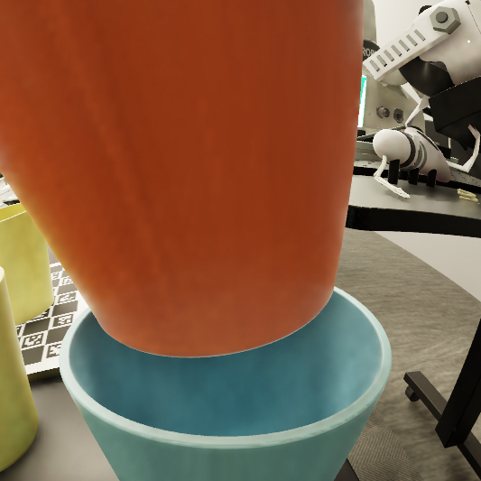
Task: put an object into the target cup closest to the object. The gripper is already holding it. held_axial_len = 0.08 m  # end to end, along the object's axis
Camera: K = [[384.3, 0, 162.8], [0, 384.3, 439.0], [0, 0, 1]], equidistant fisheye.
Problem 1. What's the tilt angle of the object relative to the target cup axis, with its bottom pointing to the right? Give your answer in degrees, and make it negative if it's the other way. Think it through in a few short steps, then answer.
Bottom at x=212, y=281
50 mm back along its center line: x=163, y=72
If it were straight, that would be at x=193, y=71
The difference has a component of 28.4 px to the left
At about 5.28 px/mm, that's 28.4 / 5.28 = 5.4 mm
Its tail end leans asin(5.4 / 50) = 6° that way, so its bottom points to the right
Answer: +6

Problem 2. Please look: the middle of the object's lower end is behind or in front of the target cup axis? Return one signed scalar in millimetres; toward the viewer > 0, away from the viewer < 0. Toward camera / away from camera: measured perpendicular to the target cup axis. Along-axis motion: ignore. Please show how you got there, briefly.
Bottom at x=212, y=281, target cup at x=225, y=321
Gap along the axis ≈ 6.8 mm
Pushed straight in, it lands at x=213, y=305
Its miss has a component of 16.2 px away from the viewer
Scale that way ≈ 1.93 px/mm
Offset = 16.2 / 1.93 = 8.4 mm
Answer: -8.4

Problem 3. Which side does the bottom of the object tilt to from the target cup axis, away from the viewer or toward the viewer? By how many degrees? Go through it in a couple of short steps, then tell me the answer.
If it were straight, the object would be seen about 67° from end-on
It's seen about 59° from end-on
Its tail end leans 67 - 59 = 8° toward the viewer, so its bottom points away from the viewer
Answer: Away, 8 deg

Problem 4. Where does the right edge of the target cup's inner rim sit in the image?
x=374, y=324

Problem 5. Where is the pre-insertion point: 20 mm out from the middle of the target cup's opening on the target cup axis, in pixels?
x=221, y=239
